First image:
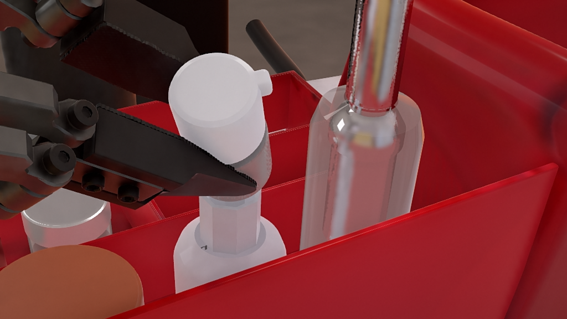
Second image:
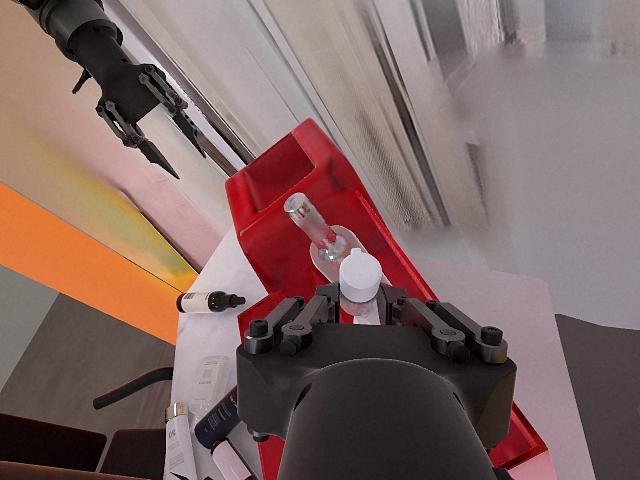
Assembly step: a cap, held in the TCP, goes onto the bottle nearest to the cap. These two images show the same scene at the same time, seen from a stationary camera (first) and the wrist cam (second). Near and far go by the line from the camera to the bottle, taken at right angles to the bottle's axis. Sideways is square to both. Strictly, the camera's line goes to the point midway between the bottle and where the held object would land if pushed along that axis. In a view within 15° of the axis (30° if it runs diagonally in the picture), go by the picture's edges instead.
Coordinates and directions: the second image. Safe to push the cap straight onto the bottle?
Not yet. Tilt the cap's tail end 16° left and 23° farther from the camera, pivoting on its bottom. Then slide it straight on.
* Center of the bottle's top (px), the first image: (230, 190)
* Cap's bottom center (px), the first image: (232, 166)
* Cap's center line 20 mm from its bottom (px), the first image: (224, 135)
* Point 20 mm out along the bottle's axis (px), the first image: (230, 138)
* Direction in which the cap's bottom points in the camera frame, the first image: [0.04, 0.46, 0.89]
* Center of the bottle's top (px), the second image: (363, 305)
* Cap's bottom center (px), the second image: (357, 298)
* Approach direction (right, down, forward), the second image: [0.49, 0.56, 0.67]
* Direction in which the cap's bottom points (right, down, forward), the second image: [0.04, 0.51, 0.86]
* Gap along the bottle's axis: 9.3 mm
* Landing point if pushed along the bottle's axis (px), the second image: (362, 304)
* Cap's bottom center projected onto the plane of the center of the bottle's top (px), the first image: (232, 189)
